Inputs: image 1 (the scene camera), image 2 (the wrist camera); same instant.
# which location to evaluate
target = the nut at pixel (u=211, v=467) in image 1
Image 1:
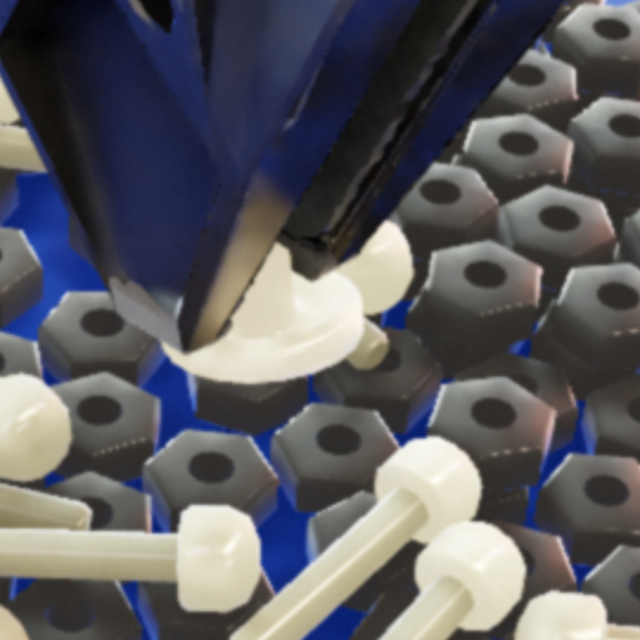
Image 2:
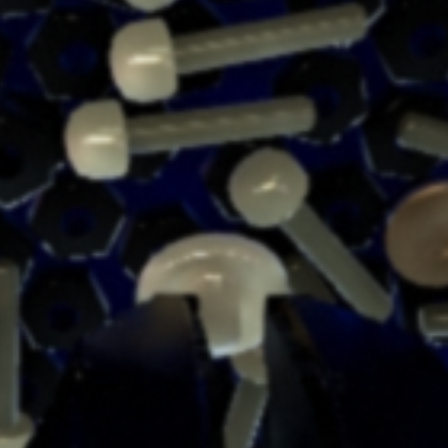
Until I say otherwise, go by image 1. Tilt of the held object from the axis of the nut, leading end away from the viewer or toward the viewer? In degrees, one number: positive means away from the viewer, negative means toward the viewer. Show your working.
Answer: If it were straight, the held object would be seen about 50° from end-on
It's seen about 62° from end-on
Its tail end leans 62 - 50 = 12° away from the viewer, so its leading end points toward the viewer
Answer: -12
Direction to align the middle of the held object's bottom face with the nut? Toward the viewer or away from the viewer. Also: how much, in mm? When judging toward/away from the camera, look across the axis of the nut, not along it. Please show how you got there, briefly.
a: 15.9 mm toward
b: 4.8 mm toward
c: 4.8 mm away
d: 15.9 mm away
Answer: Image 1: leading end at [262, 333], nut at [211, 467]
Image 2: leading end at [211, 289], nut at [167, 256]
Let g be the gap along the axis, d the offset away from image 1's camera, and s the offset to the right in image 1
s ≈ 2.6 mm
In image 1 it looks 7.8 mm out along the axis: 0.73 g + 0.68 d - 0.01 s = 7.8
In image 2 it looks 2.8 mm across the axis (right is positive): -0.86 d - 0.5 s = 2.8
Solving: g = 15.2 mm, d = -4.8 mm
Answer: c
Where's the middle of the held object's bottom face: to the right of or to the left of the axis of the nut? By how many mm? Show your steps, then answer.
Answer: Leading end at [262, 333], nut at [211, 467]
Gap along the axis ≈ 15.1 mm
Pushed straight on, it lands at [249, 522]
Its miss has a component of 41.4 px to the right
Scale that way ≈ 16.12 px/mm
Offset = 41.4 / 16.12 = 2.6 mm
Answer: Right, 2.6 mm
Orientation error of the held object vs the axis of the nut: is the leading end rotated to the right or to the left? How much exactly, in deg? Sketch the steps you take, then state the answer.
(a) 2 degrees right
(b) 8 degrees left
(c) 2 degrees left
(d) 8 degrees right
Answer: Leading end at [262, 333]
10 mm back along its center line: [248, 171]
If it were straight, that would be at [273, 190]
The difference has a component of 25.8 px to the left
At about 18.37 px/mm, that's 25.8 / 18.37 = 1.4 mm
Its tail end leans asin(1.4 / 10) = 8° that way, so its leading end points to the right
Answer: d
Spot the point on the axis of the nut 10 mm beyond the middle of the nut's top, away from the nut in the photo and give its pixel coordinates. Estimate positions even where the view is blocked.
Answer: [218, 344]
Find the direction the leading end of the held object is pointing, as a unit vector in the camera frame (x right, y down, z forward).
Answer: [0.04, 0.82, 0.57]
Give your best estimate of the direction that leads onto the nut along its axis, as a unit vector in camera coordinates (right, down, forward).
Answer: [-0.10, 0.69, 0.72]
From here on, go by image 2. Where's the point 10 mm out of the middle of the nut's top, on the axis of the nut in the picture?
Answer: [180, 314]
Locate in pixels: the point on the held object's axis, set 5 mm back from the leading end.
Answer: [216, 335]
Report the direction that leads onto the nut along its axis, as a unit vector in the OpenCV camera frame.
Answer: [-0.04, -0.53, 0.85]
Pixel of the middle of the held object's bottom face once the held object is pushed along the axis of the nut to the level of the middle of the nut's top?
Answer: [189, 204]
